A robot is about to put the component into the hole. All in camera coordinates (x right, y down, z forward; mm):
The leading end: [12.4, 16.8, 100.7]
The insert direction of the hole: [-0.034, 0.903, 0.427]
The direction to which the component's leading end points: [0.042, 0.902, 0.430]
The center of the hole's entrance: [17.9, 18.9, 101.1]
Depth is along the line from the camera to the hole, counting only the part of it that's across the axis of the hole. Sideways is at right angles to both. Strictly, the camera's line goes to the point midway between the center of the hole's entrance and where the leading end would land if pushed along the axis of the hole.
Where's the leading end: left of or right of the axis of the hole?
left

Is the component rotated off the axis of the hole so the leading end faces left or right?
right

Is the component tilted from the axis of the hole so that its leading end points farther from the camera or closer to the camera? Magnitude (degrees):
1° farther
